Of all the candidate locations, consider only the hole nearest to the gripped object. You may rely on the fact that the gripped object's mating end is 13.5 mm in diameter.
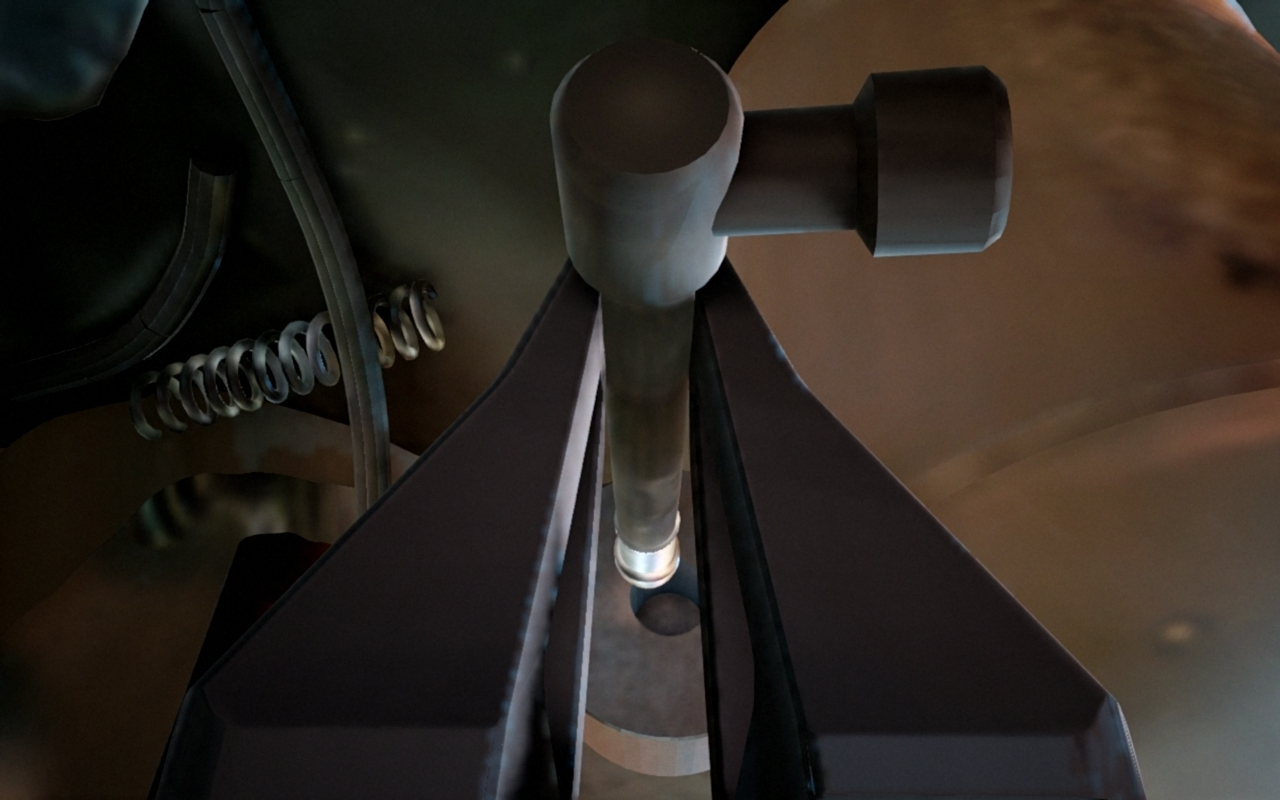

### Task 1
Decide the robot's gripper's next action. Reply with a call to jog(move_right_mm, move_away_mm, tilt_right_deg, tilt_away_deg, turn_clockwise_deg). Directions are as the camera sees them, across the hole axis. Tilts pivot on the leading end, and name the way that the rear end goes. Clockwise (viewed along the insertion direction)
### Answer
jog(5.0, -5.7, -1, 6, 0)
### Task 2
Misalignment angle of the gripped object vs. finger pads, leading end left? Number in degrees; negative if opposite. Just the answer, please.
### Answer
-0.5
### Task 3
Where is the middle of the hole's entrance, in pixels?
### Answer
(669, 596)
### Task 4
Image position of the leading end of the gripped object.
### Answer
(646, 559)
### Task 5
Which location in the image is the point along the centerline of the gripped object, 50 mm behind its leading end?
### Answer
(646, 489)
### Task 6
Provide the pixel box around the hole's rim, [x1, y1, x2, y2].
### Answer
[629, 557, 710, 636]
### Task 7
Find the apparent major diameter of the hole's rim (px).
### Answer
81 px
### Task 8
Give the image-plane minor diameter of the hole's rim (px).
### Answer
78 px
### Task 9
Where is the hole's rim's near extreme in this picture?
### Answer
(669, 636)
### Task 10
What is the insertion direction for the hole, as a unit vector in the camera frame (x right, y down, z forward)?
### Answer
[0.01, 0.47, 0.88]
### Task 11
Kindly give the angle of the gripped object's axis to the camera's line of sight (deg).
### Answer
13.6 degrees
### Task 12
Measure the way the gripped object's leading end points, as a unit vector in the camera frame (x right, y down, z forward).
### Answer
[0.01, 0.37, 0.93]
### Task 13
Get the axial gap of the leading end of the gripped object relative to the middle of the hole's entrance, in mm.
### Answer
7.7 mm
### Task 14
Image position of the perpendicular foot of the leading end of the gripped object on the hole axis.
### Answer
(670, 585)
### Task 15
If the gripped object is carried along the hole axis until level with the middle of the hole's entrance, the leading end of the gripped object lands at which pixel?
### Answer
(647, 571)
